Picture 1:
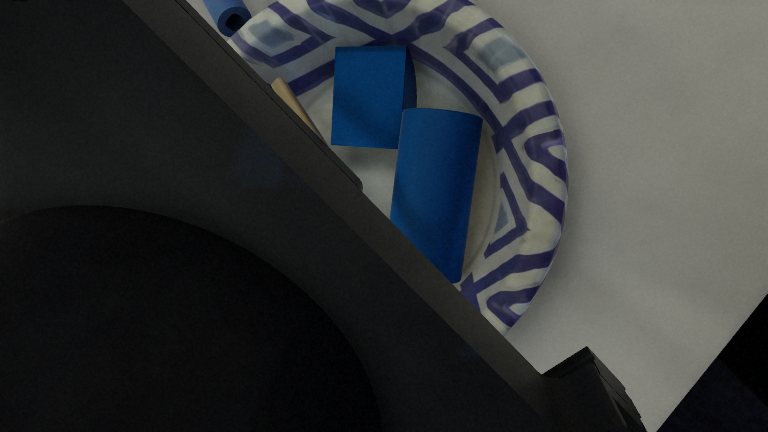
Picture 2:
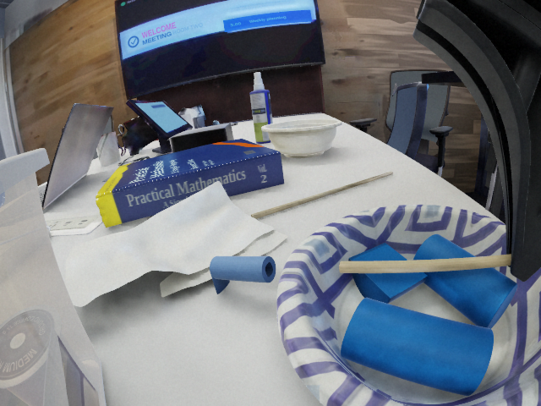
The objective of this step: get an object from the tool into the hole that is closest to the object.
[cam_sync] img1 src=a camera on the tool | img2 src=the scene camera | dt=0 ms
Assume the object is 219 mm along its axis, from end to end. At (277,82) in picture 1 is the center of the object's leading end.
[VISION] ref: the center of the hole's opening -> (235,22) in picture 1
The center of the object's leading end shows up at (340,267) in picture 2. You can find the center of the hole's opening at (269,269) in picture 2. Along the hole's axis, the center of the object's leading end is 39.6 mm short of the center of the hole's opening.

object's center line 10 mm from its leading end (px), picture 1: (290,101)
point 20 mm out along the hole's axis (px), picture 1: (253,53)
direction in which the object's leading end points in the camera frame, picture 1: [-0.53, -0.78, 0.33]
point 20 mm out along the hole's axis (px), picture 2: (302,269)
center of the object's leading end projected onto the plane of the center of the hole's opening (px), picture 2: (271,267)
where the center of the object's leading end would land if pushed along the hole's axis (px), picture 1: (239,18)
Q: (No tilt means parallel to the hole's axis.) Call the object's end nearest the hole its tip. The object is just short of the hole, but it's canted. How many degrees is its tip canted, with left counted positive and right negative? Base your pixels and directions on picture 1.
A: +2.2°
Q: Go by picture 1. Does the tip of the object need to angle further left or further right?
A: Further right
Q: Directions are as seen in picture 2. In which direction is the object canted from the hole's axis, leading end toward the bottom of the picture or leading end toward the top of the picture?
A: up
